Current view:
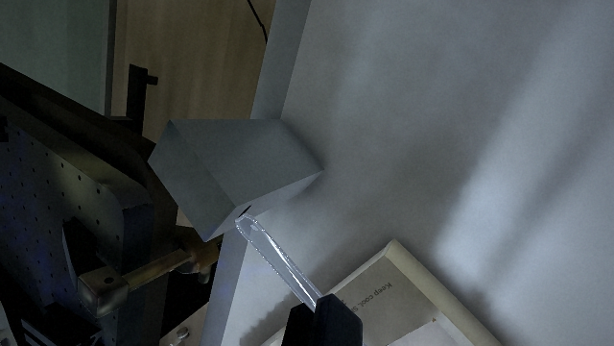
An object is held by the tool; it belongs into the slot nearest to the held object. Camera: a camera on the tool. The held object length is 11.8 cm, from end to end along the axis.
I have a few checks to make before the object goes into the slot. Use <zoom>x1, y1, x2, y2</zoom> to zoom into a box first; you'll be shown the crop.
<zoom>200, 180, 310, 290</zoom>
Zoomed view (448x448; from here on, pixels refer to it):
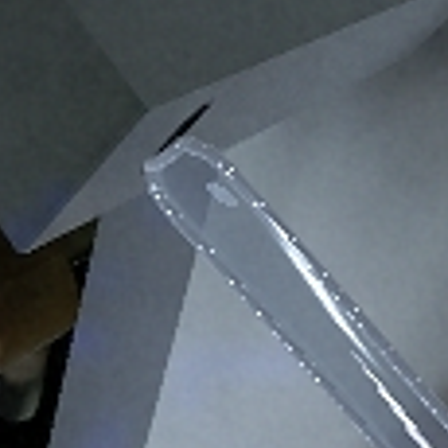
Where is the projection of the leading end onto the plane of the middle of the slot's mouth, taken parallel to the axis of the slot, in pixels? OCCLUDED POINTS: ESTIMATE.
(151, 139)
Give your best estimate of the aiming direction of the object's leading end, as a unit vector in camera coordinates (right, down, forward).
[-0.62, -0.77, -0.16]
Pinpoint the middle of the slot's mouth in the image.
(175, 137)
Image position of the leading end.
(160, 151)
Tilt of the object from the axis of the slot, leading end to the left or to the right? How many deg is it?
4° left
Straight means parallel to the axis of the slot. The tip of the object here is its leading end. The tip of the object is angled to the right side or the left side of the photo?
It is angled to the left side.
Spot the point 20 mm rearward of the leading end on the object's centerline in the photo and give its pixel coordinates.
(293, 299)
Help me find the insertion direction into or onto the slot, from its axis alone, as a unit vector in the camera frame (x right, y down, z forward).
[-0.64, -0.75, 0.18]
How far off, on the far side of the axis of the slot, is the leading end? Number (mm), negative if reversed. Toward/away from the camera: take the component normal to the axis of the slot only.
-5.9
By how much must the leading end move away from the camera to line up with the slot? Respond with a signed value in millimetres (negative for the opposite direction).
5.9
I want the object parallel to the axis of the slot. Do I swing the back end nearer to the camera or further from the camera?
Nearer
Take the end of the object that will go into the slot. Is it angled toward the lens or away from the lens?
Toward the lens
